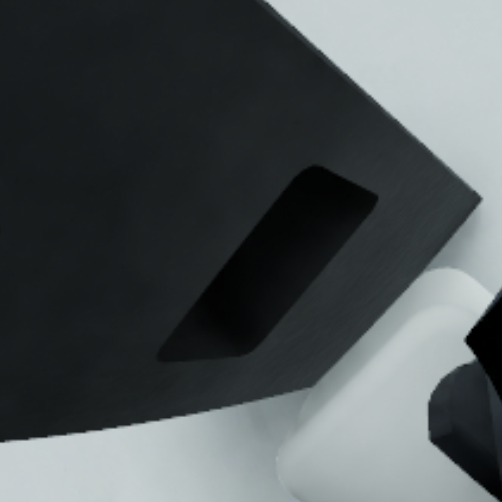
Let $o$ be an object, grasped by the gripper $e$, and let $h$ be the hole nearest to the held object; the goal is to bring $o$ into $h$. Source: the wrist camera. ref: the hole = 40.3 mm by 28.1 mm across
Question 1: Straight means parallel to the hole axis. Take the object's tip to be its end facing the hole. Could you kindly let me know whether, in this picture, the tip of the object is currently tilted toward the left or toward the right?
The tip is tilted toward the left.

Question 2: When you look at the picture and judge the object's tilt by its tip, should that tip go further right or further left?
The tip should go further right.

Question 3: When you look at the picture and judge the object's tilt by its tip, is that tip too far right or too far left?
The tip is too far left.

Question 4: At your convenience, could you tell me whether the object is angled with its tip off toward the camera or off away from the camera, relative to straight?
Toward

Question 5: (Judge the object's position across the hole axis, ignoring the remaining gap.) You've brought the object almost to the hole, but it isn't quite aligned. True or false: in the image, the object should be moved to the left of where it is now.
True
